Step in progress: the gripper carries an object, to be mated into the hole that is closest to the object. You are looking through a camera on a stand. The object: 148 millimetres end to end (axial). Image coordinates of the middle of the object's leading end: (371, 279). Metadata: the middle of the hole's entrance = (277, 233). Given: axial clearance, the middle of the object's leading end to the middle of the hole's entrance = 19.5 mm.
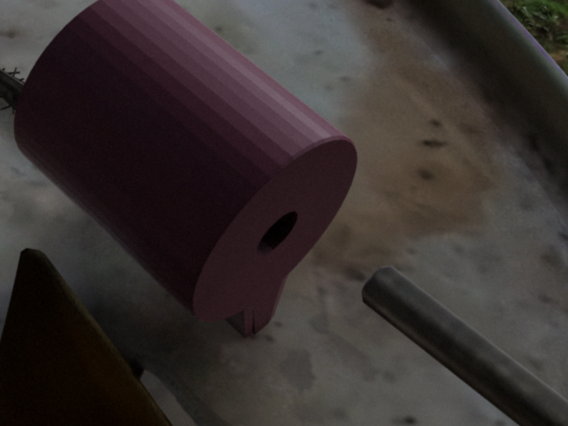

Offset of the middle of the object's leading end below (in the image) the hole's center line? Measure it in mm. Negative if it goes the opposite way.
-4
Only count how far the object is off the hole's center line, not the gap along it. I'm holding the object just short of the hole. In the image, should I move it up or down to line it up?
down
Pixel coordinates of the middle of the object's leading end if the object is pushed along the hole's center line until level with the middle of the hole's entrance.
(284, 205)
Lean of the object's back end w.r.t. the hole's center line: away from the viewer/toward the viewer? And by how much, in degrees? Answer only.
away, 3°
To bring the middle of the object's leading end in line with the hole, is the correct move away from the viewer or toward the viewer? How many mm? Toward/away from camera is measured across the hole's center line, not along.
away, 6 mm
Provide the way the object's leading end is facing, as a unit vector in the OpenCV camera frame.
[-0.69, -0.61, 0.38]
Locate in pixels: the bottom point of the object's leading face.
(356, 297)
